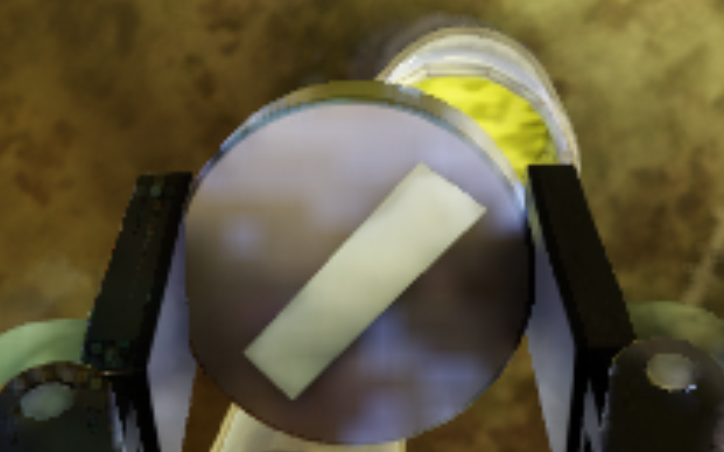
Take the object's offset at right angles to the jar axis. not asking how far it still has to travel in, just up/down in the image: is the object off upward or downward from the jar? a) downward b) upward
a

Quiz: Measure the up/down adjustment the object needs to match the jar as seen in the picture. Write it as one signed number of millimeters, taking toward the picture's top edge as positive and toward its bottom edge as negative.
+1.8 mm

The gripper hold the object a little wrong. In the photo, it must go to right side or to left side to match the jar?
Right side

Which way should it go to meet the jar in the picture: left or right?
Right

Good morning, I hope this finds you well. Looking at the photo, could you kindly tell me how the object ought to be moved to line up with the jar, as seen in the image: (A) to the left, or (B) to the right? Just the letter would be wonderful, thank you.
B
